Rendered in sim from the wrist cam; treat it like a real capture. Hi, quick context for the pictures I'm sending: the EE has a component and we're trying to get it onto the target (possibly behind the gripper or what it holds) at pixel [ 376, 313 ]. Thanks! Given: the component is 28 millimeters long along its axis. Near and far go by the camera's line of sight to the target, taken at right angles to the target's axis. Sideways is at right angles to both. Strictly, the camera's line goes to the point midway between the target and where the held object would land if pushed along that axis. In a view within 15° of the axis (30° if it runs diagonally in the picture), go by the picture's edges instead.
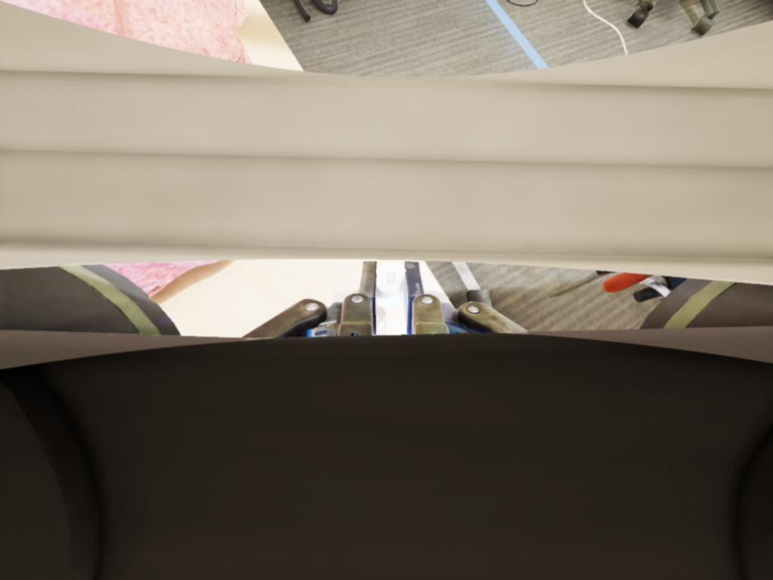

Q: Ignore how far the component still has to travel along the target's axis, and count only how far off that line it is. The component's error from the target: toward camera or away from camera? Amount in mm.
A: Toward camera, 4.4 mm.

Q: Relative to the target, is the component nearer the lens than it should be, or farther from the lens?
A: Nearer

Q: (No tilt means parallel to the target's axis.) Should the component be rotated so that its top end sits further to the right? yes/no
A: yes

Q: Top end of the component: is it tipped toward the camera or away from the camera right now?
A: toward
